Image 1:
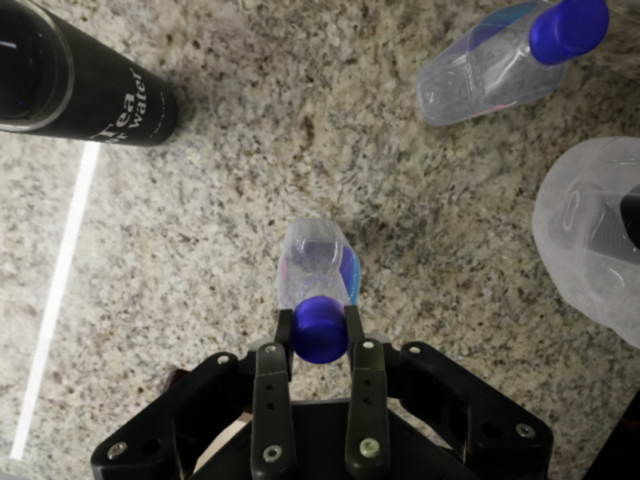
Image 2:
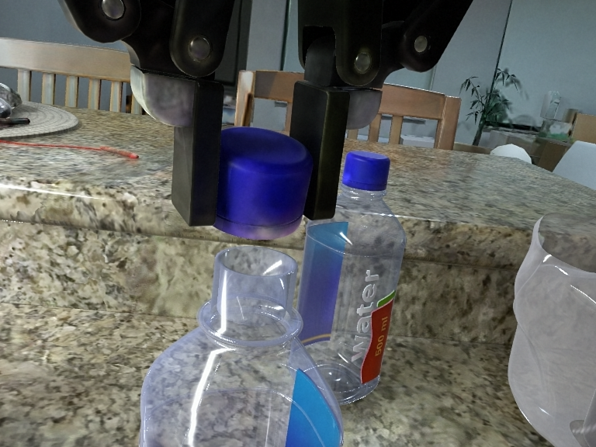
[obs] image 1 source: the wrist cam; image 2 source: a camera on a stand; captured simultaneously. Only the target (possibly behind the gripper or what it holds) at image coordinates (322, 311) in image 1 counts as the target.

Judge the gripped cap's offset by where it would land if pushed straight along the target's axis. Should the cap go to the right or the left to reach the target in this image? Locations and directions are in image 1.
The right
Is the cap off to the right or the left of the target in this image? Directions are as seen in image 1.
The left
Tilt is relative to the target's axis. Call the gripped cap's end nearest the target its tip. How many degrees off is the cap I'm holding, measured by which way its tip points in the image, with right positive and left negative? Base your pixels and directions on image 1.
2.3°
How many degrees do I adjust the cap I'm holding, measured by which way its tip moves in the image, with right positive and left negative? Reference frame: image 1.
-2.3°
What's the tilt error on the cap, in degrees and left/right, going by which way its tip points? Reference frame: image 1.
2.3° right
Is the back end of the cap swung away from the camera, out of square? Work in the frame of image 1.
Yes
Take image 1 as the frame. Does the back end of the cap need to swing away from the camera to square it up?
No
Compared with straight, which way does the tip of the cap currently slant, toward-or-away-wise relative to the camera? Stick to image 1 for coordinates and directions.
Toward the camera
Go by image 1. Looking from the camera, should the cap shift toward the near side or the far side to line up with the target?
Far side
